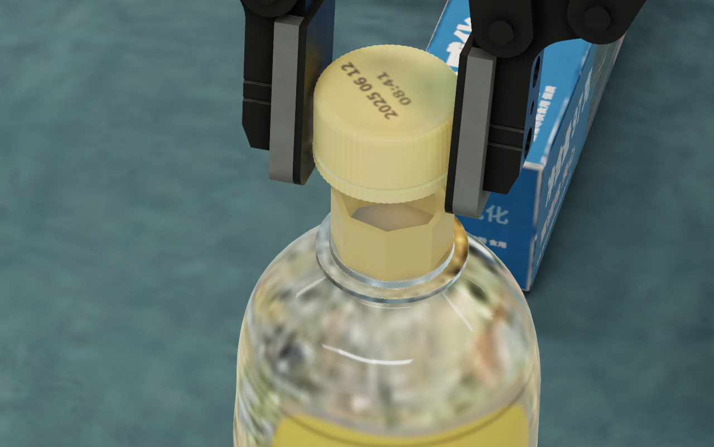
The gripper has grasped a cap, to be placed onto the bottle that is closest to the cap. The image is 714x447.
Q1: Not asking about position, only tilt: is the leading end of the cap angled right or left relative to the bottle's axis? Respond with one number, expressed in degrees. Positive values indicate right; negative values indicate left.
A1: 1
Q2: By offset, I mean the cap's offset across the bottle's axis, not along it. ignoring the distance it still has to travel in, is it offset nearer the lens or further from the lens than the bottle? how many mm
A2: further from the lens, 2.1 mm
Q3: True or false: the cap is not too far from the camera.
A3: False
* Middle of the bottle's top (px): (393, 193)
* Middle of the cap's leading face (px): (388, 152)
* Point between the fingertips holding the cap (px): (386, 151)
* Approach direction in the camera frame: [-0.01, 0.72, 0.70]
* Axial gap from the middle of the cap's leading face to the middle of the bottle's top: 9.5 mm
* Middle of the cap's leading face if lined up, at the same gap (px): (393, 159)
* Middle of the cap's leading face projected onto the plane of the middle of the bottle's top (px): (387, 186)
